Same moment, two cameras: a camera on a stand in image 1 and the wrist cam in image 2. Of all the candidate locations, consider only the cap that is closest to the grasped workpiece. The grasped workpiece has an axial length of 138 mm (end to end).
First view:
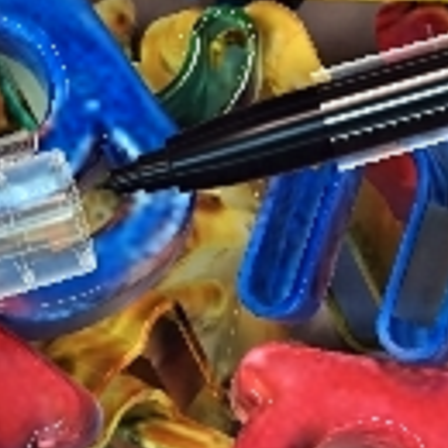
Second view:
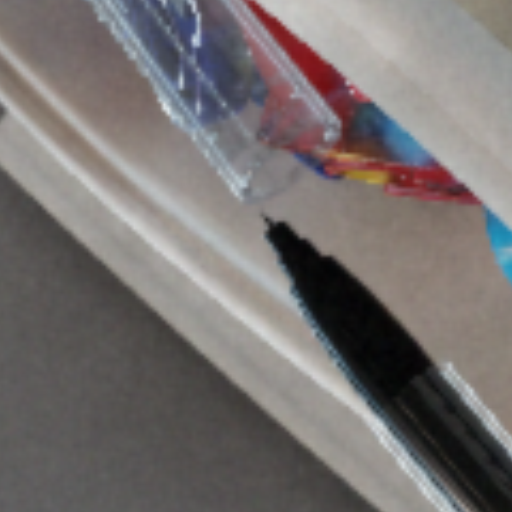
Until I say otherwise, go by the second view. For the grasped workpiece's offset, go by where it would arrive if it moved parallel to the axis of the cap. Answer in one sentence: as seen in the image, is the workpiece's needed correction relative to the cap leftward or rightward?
Its needed correction is rightward.
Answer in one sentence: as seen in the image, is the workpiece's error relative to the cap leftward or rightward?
Its error is leftward.
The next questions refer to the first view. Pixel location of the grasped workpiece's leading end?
[89, 190]
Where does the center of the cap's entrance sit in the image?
[77, 208]
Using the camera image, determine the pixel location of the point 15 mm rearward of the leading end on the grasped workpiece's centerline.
[268, 138]
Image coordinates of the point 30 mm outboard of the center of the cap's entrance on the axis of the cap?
[431, 103]
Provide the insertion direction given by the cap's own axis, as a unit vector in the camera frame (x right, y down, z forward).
[-0.96, 0.29, -0.02]
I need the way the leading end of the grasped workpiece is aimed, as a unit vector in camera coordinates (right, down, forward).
[-0.96, 0.28, -0.03]
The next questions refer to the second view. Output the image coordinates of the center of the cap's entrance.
[291, 162]
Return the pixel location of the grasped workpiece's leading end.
[260, 211]
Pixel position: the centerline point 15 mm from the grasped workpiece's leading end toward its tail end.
[371, 349]
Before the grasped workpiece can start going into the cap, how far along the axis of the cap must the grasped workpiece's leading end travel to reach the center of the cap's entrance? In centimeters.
0.16 cm
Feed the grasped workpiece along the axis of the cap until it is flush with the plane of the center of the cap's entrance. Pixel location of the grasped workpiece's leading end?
[249, 197]
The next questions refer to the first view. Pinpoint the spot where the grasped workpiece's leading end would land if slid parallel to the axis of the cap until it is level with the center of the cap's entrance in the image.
[70, 196]
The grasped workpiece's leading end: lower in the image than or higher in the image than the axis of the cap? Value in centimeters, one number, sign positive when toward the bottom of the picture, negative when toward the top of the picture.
-0.12
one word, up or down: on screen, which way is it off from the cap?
up
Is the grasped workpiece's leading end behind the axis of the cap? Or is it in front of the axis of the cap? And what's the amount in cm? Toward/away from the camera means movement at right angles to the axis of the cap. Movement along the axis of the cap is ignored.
0.43 cm in front
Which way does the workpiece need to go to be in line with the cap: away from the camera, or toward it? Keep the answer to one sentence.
It needs to go away from the camera.
